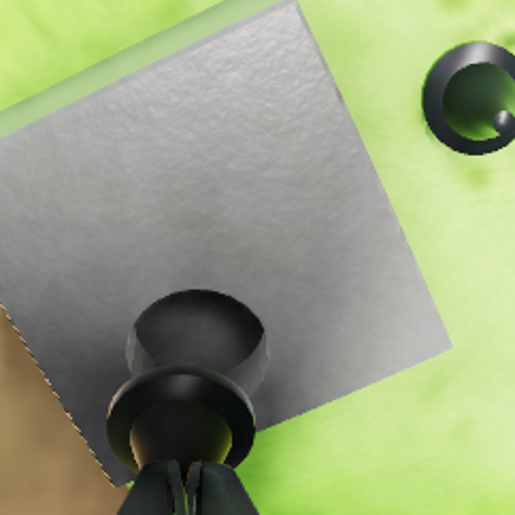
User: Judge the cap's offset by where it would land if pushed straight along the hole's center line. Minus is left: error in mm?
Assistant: -1.5 mm
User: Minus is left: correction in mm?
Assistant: 1.5 mm
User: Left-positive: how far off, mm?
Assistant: 1.5 mm
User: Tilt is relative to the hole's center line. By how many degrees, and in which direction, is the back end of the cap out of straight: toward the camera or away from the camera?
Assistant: 9°, away from the camera
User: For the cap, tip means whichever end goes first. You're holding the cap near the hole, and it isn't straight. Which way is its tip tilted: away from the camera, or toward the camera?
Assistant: toward
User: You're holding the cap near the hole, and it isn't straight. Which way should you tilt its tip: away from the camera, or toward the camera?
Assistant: away
